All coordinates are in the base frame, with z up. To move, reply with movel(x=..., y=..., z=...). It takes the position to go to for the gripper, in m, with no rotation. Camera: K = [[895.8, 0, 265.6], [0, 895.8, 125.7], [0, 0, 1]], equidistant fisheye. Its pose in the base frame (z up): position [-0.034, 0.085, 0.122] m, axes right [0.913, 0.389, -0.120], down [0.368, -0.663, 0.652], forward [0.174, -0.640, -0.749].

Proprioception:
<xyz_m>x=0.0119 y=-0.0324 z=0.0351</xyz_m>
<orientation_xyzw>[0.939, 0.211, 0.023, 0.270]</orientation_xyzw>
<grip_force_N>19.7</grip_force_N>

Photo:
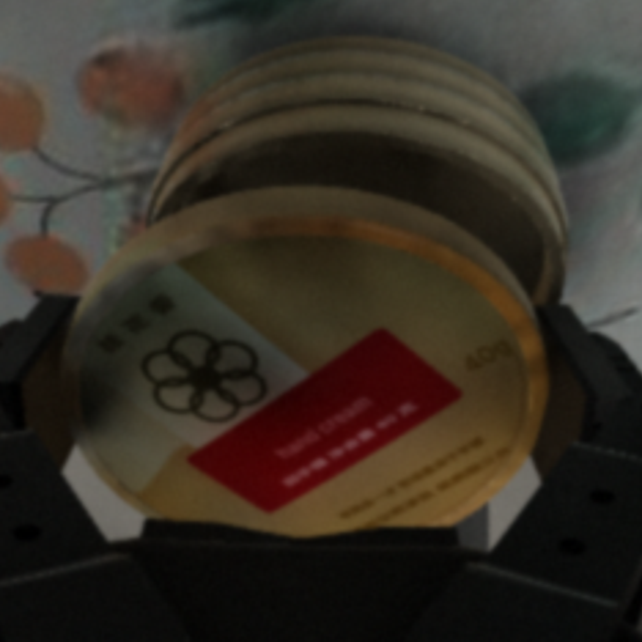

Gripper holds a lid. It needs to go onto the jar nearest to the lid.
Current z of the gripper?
0.0351 m
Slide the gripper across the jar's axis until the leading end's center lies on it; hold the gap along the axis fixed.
movel(x=0.0174, y=-0.0291, z=0.0351)
